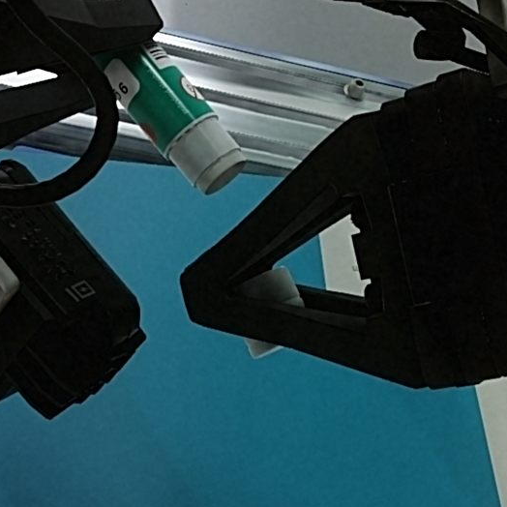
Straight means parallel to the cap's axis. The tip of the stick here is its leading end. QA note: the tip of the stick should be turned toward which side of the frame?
Left
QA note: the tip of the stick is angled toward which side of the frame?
Right
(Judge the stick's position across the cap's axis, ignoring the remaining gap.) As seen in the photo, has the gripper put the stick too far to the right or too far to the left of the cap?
It has put it too far to the right.
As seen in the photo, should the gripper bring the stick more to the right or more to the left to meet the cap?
It should bring it more to the left.
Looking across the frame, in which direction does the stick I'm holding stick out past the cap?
To the right.
